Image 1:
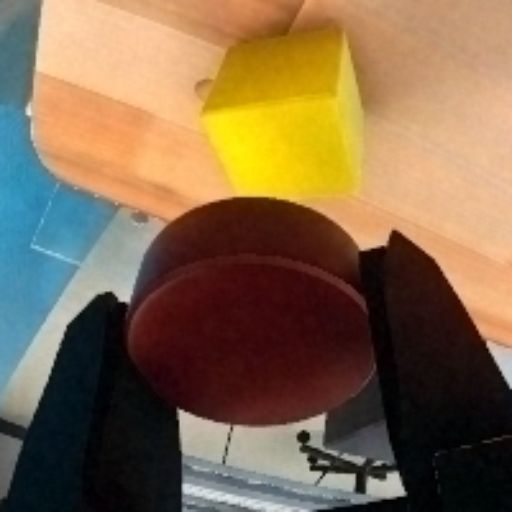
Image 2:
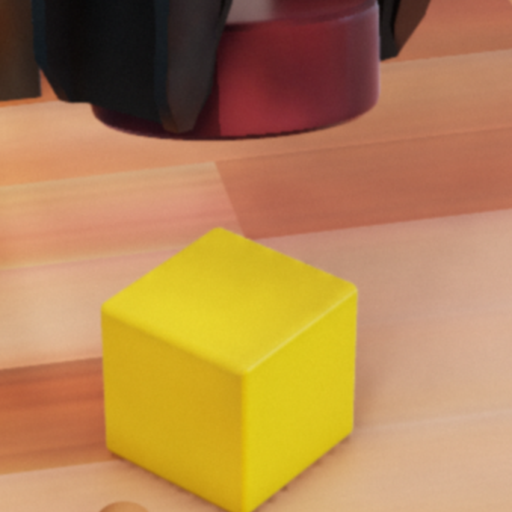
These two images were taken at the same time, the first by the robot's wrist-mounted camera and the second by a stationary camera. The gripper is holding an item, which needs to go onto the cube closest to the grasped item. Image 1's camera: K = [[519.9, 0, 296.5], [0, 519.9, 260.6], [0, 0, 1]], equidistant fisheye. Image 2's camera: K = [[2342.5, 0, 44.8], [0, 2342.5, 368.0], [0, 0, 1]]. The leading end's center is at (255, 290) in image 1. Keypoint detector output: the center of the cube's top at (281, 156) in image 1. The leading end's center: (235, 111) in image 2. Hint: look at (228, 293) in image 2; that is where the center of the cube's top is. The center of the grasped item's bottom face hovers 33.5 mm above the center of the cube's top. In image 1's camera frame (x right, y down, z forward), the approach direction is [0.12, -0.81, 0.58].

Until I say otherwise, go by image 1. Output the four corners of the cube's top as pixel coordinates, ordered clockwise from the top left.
(196, 114), (334, 95), (359, 196), (240, 205)

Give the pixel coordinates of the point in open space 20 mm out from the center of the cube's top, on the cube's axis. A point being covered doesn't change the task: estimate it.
(267, 226)

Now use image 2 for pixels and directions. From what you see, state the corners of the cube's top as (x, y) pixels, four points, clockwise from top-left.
(96, 302), (216, 222), (360, 284), (241, 370)

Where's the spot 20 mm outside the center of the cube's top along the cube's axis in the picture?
(228, 183)

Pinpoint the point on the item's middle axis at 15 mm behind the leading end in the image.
(231, 9)

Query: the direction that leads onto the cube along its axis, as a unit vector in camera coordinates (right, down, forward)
[0.05, 0.81, 0.58]

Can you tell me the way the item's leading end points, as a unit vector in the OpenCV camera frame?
[0.06, 0.95, 0.31]

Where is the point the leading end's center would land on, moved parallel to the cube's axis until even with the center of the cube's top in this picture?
(235, 299)

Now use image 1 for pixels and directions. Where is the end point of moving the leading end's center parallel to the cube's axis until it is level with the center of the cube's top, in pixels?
(281, 163)

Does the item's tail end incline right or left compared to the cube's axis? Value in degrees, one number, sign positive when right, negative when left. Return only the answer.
+6

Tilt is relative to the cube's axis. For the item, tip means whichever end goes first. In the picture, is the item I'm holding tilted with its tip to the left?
Yes

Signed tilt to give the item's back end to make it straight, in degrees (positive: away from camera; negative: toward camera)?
+16°

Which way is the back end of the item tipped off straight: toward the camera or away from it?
The back end is tipped toward the camera.

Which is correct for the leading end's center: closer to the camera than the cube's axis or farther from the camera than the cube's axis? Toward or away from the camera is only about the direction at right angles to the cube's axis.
farther

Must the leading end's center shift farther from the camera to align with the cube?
no

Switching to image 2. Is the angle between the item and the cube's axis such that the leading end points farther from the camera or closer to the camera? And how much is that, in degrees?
closer, 17°

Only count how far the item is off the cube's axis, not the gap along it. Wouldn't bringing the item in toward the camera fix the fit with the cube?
No

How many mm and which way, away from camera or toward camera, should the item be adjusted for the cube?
1.8 mm away from the camera.
